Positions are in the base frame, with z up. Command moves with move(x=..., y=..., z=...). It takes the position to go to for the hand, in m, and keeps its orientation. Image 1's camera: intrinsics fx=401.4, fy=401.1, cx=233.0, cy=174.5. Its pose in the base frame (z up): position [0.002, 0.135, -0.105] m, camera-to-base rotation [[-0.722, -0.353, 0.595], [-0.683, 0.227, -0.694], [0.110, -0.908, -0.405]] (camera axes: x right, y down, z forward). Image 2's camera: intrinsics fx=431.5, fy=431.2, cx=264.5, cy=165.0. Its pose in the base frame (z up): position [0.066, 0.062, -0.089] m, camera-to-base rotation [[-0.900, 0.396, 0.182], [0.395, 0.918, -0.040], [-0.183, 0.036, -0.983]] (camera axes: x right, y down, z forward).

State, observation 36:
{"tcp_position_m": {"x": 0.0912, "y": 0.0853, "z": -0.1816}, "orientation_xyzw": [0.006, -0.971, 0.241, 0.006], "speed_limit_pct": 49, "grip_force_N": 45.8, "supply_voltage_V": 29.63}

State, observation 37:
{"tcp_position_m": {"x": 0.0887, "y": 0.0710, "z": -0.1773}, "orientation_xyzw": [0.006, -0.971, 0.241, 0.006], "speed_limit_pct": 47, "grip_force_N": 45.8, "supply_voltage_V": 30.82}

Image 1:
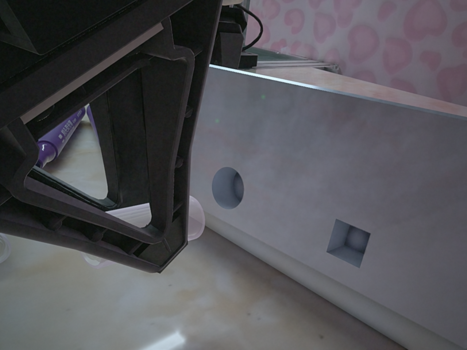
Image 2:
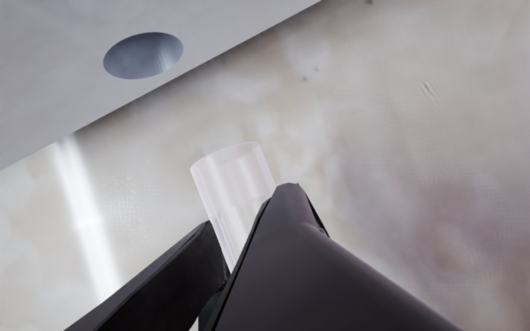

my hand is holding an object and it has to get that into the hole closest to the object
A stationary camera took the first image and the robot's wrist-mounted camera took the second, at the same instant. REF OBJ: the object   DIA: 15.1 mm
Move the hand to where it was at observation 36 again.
move(x=0.0912, y=0.0853, z=-0.1816)
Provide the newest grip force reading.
45.8 N
